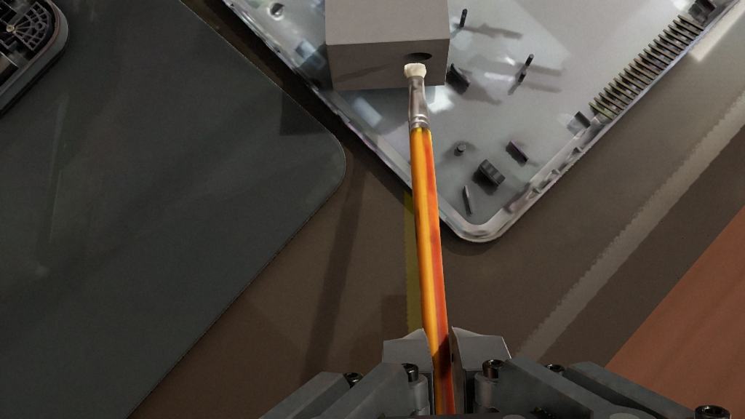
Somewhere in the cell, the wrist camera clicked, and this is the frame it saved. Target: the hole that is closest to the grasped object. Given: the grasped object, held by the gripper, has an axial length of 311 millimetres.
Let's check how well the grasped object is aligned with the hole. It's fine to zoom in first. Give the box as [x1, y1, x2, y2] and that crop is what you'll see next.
[330, 0, 460, 130]
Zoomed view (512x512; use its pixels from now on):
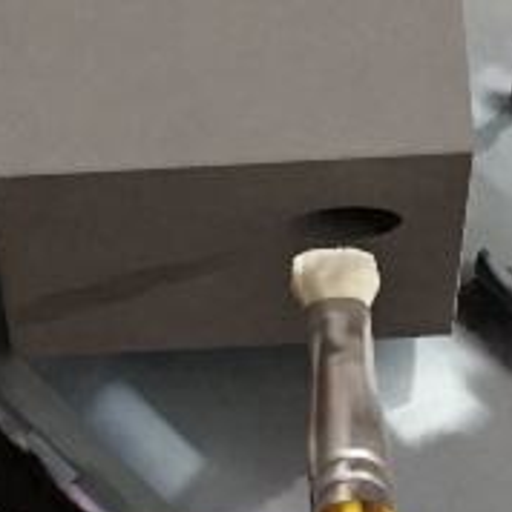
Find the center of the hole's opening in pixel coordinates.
[344, 223]
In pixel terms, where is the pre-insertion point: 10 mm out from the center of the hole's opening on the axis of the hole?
[350, 299]
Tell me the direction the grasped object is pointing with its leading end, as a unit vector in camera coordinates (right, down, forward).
[-0.01, -0.78, 0.63]
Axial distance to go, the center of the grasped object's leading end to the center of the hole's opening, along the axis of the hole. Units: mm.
4.5 mm
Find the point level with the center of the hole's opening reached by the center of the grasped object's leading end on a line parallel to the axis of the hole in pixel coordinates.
[330, 216]
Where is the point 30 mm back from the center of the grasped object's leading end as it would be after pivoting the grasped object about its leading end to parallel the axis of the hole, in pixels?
[349, 486]
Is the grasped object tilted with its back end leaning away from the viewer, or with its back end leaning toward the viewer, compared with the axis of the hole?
toward
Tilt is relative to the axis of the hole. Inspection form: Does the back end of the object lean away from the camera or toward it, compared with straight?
The back end leans 18° toward the camera.
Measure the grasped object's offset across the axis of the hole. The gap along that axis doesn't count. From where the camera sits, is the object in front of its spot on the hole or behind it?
in front
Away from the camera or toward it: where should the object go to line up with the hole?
Away from it
